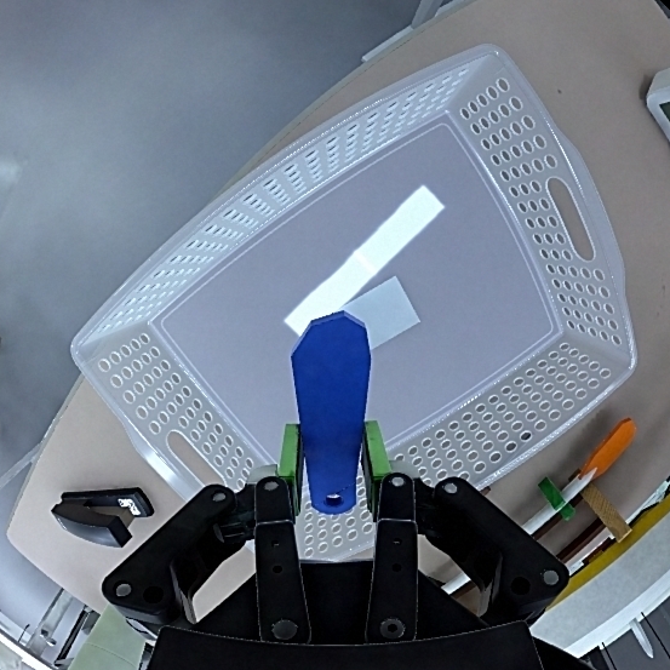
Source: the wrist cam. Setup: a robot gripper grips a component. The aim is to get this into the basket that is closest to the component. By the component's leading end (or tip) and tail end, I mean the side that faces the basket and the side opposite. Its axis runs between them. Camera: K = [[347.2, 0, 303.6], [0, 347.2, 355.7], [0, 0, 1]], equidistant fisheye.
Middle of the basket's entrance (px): [393, 359]
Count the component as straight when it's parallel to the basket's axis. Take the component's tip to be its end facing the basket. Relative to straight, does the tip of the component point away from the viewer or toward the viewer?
toward
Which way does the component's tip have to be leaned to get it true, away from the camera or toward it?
Away
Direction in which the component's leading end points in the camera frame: [0.03, -0.43, 0.90]
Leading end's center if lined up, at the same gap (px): [398, 367]
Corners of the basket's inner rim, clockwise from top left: [75, 350], [494, 49], [633, 365], [289, 572]
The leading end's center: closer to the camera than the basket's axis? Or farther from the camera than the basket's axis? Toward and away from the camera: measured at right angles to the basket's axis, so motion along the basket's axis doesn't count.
Farther
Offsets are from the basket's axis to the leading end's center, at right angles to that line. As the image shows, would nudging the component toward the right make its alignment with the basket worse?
No
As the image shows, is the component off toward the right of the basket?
No
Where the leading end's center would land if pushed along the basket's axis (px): [335, 415]
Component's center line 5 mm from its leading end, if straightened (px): [336, 432]
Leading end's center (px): [336, 427]
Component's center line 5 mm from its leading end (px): [336, 433]
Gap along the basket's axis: 11.7 mm
